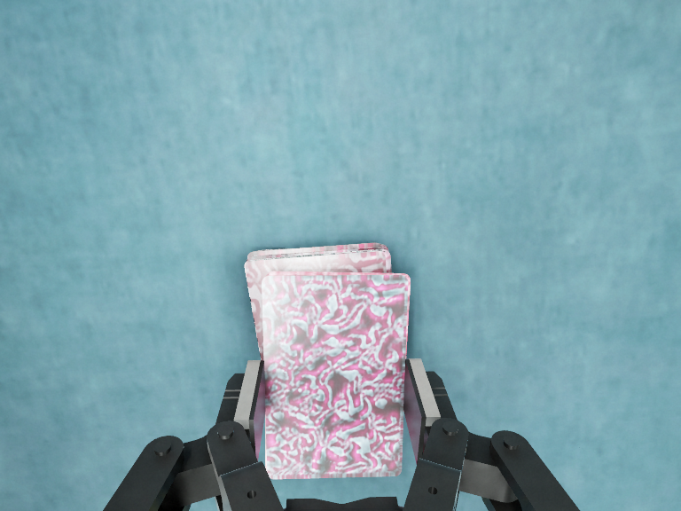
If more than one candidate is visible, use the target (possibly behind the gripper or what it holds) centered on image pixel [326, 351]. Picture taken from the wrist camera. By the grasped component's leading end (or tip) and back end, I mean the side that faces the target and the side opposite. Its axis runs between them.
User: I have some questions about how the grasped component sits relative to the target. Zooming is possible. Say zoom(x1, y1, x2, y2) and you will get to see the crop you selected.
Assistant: zoom(100, 131, 480, 511)
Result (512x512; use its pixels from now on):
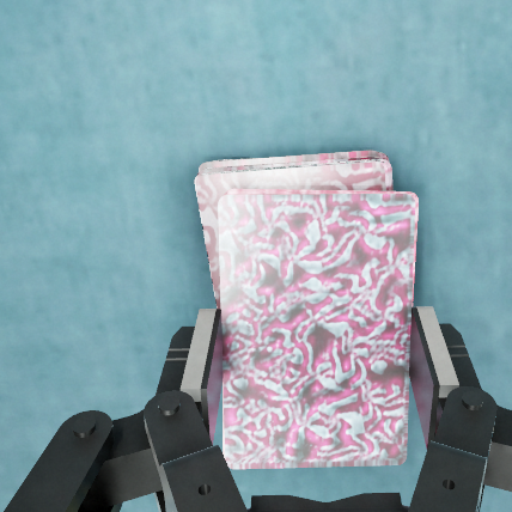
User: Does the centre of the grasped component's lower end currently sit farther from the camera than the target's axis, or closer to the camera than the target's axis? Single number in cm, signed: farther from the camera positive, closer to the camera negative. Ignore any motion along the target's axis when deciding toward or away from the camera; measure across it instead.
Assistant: 0.39
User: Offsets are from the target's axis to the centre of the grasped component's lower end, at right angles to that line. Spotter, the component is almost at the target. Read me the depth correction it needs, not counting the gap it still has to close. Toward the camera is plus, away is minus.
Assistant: +3.9 mm
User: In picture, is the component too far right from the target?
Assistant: Yes
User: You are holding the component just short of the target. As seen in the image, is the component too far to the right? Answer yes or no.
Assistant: Yes
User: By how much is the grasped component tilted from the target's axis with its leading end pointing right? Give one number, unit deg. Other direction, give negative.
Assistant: -3
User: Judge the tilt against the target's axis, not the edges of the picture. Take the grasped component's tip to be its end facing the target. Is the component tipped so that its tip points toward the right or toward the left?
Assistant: Its tip points toward the left.
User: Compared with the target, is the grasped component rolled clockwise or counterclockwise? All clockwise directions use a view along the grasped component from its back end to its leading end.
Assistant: clockwise
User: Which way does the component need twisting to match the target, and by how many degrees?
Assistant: Counterclockwise, 7°
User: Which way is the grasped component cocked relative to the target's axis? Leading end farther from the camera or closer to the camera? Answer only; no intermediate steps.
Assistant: farther
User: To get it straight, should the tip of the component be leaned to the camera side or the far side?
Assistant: Lean it 9° to the camera side.
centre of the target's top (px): (305, 297)
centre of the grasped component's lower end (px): (317, 330)
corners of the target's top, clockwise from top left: (193, 174), (388, 159), (403, 405), (234, 414)
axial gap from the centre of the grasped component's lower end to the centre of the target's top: 1.21 cm
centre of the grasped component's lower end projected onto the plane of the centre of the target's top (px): (318, 309)
